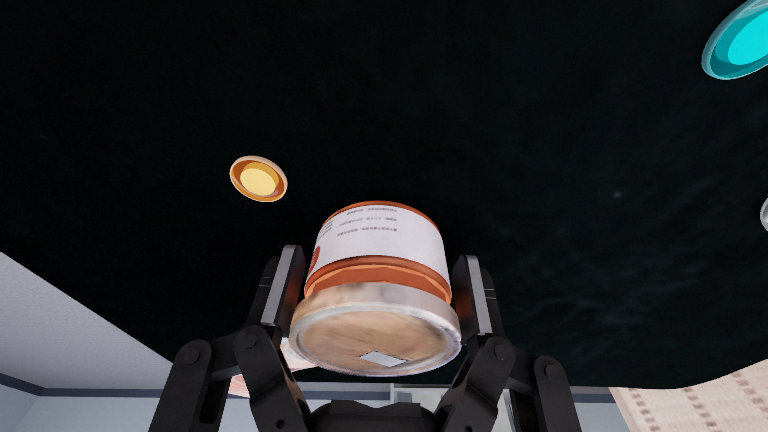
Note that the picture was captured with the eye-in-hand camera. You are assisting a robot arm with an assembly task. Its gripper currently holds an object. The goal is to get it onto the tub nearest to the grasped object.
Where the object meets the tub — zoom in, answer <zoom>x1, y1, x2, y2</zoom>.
<zoom>240, 142, 530, 432</zoom>
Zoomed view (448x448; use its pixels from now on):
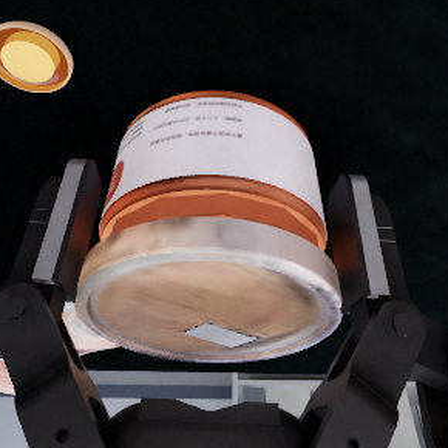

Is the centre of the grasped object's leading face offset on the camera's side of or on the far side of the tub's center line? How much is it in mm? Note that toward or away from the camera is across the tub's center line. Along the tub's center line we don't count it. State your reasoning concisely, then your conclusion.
Leading end at (209,287), tub at (211,274)
Gap along the axis ≈ 6.9 mm
Pushed straight on, it lands at (210,268)
Its miss has a component of 5.9 px towards the camera
Scale that way ≈ 1.33 px/mm
Offset = 5.9 / 1.33 = 4.4 mm
Final answer: camera's side, 4.4 mm

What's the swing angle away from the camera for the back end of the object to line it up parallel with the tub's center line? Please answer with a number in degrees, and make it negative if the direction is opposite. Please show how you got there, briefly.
Leading end at (209,287)
10 mm back along its center line: (208,317)
If it were straight, that would be at (208,317)
The difference has a component of 0.1 px towards the camera
At about 1.22 px/mm, that's 0.1 / 1.22 = 0.1 mm
Its back end leans asin(0.1 / 10) = 1° that way, so its leading end points away from the camera
Final answer: 1

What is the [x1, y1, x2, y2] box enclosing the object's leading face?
[81, 216, 338, 334]

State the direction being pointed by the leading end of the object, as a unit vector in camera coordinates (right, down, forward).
[0.02, -0.69, 0.73]

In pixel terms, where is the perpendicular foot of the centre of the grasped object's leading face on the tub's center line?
(210,292)
